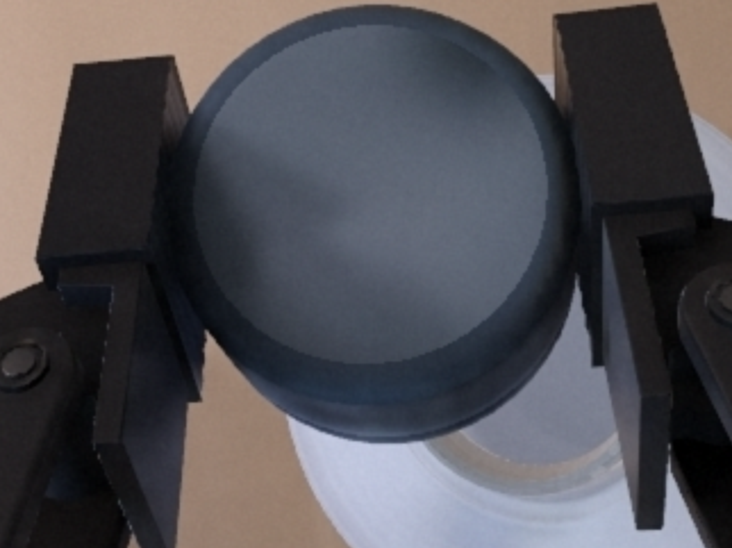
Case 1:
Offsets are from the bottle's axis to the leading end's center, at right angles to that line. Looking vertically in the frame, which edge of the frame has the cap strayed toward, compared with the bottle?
The top edge
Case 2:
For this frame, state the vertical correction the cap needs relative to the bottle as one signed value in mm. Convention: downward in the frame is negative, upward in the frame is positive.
-9 mm
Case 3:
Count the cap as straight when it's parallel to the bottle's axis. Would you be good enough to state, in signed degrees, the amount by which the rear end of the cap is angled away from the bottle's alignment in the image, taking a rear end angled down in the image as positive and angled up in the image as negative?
-13°
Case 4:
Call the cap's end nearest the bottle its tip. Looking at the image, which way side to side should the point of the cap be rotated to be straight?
Right
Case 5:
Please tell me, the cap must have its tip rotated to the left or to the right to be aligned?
To the right.
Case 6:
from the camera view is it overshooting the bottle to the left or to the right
to the left
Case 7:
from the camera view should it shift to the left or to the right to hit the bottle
to the right
